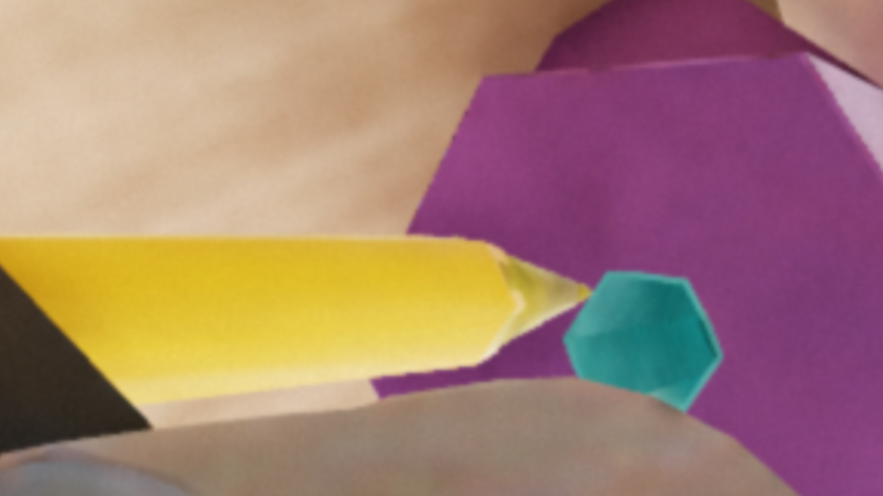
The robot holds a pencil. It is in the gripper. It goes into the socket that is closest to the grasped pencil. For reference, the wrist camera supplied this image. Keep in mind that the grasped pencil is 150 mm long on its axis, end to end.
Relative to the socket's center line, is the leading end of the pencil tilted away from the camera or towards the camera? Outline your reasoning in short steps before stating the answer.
Leading end at (590, 292)
50 mm back along its center line: (91, 318)
If it were straight, that would be at (229, 331)
The difference has a component of 142.1 px away from the camera
At about 19.26 px/mm, that's 142.1 / 19.26 = 7.4 mm
Its back end leans asin(7.4 / 50) = 9° that way, so its leading end points towards the camera
=> Towards

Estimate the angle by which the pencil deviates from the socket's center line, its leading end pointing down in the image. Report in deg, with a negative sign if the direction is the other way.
2

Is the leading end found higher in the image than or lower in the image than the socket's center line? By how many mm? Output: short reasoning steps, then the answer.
Leading end at (590, 292), socket at (641, 347)
Gap along the axis ≈ 2.7 mm
Pushed straight in, it lands at (602, 290)
Its miss has a component of 62.3 px up in the image
Scale that way ≈ 14.25 px/mm
Offset = 62.3 / 14.25 = 4.4 mm
=> 4.4 mm higher

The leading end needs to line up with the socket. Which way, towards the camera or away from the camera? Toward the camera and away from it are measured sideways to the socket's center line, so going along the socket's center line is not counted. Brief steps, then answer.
Leading end at (590, 292), socket at (641, 347)
Gap along the axis ≈ 2.7 mm
Pushed straight in, it lands at (602, 290)
Its miss has a component of 28.2 px away from the camera
Scale that way ≈ 13.84 px/mm
Offset = 28.2 / 13.84 = 2.0 mm
=> Towards
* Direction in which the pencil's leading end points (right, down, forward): [0.60, 0.01, 0.80]
